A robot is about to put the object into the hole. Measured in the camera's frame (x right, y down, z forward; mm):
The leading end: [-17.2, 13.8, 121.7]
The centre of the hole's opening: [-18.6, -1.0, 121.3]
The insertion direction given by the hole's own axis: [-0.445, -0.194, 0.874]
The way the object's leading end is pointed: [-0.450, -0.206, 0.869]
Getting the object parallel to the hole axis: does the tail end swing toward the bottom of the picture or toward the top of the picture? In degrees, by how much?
Up, 1°
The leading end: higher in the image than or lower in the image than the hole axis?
Lower
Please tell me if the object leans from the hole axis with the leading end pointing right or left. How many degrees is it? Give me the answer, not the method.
0°
